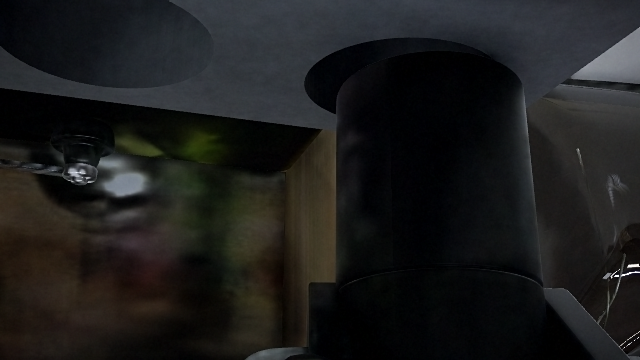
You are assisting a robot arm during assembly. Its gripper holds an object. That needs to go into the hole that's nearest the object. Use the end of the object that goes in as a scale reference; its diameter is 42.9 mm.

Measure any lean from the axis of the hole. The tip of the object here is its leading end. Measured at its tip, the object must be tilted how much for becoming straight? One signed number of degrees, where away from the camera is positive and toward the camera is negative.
-4°
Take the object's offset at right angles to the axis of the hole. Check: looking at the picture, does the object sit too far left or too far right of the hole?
Too far right
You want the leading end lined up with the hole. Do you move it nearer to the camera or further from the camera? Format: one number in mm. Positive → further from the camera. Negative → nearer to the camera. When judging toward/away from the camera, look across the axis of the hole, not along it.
0.6
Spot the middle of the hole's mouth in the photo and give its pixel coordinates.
(402, 85)
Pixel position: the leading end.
(428, 98)
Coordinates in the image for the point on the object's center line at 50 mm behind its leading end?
(438, 311)
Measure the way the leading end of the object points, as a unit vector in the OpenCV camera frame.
[0.01, -0.92, 0.38]
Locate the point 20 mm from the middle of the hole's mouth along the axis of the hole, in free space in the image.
(404, 165)
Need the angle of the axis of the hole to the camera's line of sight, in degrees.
65 degrees
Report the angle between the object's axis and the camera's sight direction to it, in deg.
62 degrees
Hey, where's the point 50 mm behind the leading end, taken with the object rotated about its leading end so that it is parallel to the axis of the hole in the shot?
(436, 314)
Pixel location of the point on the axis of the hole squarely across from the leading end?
(402, 100)
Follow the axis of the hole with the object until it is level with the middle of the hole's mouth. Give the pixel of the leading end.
(428, 83)
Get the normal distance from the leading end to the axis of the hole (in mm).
6.1 mm
